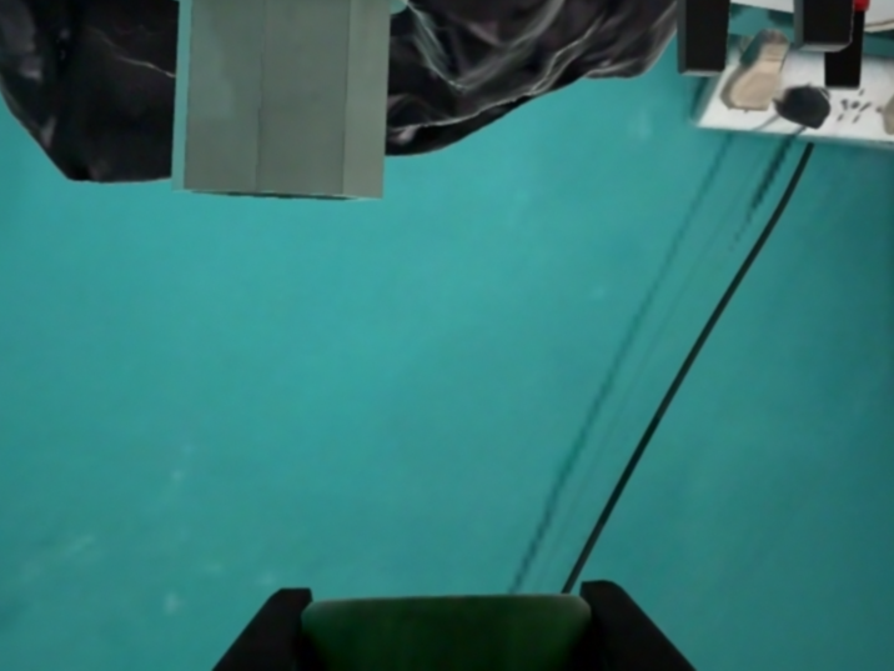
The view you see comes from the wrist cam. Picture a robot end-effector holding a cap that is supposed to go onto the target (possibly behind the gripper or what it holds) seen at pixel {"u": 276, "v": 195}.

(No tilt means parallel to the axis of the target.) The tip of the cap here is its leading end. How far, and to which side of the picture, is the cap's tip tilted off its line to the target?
3° to the left
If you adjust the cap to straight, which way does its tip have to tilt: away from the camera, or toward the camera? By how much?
Toward the camera, 15 degrees
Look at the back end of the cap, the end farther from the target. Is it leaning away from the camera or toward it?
Toward it
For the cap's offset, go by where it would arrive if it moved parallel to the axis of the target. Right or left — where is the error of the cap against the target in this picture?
Right
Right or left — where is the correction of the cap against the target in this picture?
Left
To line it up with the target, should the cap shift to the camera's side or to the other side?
the other side
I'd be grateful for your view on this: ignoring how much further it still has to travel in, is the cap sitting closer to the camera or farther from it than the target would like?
closer
